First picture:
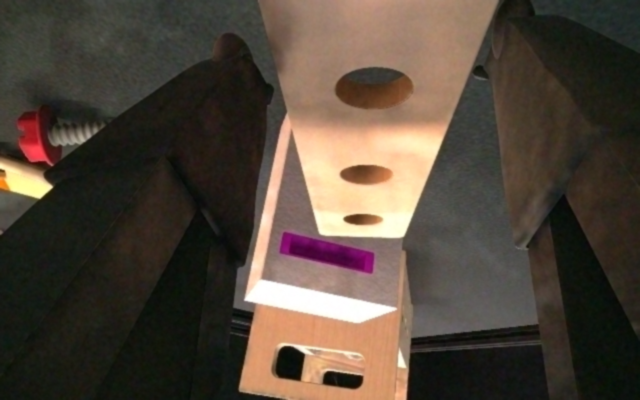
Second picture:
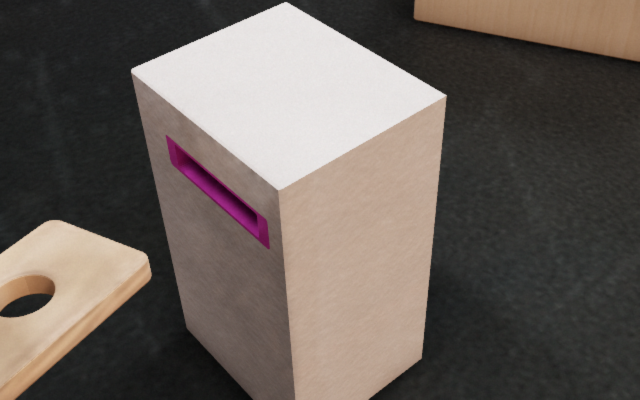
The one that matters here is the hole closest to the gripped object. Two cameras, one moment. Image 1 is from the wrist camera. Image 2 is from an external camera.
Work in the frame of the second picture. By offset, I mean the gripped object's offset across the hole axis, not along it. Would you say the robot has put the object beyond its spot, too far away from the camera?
Yes
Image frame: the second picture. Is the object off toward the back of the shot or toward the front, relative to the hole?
Toward the back
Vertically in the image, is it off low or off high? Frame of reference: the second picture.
High
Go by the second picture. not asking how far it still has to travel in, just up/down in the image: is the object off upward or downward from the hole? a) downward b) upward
b
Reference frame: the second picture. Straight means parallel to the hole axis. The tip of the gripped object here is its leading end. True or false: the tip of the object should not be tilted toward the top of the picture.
True
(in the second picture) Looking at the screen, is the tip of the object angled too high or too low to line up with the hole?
Too high
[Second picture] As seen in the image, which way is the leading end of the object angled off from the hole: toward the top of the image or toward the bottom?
top
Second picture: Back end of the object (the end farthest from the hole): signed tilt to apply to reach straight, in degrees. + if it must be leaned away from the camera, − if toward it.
18°
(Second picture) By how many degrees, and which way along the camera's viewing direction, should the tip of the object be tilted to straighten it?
18° toward the camera
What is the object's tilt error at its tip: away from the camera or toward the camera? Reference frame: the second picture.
The tip is off by 18° away from the camera.
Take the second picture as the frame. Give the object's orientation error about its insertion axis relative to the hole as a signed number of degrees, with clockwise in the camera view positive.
-6°
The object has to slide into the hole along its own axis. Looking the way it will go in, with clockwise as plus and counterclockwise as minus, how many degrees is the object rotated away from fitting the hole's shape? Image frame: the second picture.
-6°
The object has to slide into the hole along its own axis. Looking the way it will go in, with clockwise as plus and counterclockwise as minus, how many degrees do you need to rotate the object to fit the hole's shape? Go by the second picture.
+6°
